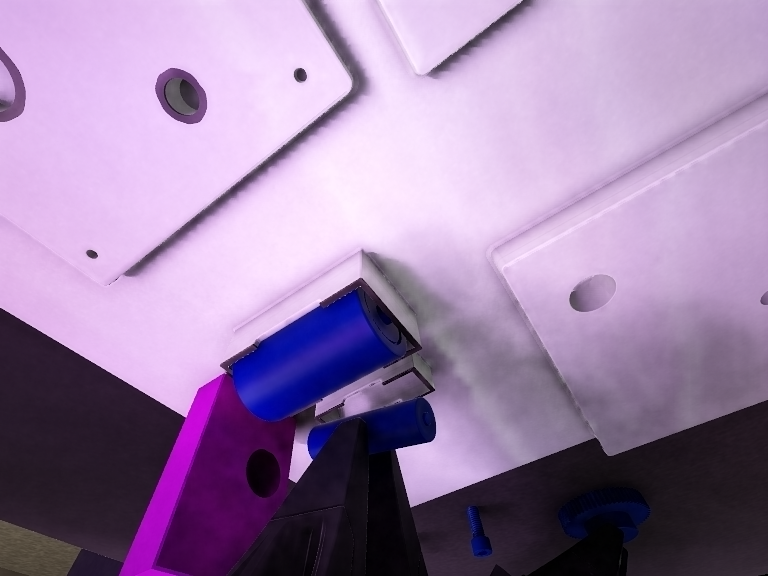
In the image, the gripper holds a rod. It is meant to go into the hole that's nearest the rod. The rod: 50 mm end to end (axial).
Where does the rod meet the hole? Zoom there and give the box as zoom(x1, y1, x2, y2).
zoom(190, 310, 430, 550)
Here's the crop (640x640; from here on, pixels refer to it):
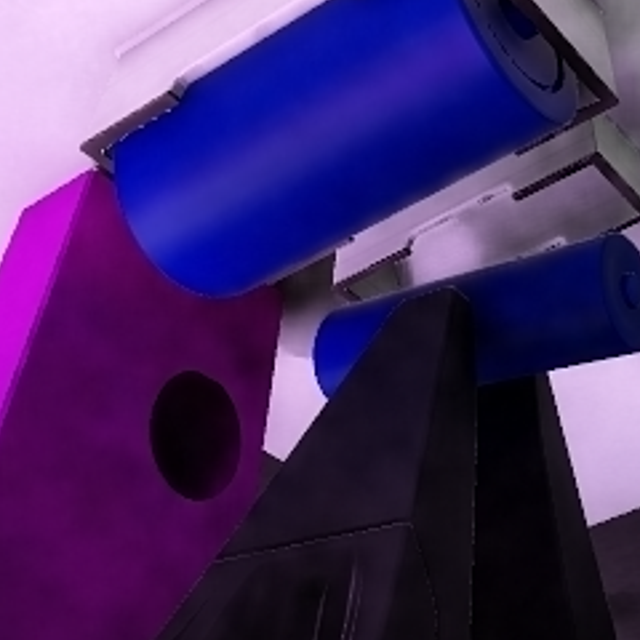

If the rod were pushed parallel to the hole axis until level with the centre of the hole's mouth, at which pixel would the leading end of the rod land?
(198, 429)

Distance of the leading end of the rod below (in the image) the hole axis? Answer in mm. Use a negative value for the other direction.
-0.5

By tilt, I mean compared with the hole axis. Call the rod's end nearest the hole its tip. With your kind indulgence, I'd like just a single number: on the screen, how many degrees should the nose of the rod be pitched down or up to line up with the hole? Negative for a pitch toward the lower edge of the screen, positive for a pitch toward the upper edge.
-9°

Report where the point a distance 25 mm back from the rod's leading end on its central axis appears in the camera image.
(476, 326)

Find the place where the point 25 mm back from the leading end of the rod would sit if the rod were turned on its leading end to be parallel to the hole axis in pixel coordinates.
(479, 293)

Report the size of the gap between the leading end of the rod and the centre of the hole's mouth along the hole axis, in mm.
30.3

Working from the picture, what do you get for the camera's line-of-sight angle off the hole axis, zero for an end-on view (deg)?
46

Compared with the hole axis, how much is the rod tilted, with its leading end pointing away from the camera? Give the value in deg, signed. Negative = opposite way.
8

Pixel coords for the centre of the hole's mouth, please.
(197, 433)

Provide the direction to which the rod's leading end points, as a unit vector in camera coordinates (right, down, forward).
[-0.81, 0.37, 0.44]

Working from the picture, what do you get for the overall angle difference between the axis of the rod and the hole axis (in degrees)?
12
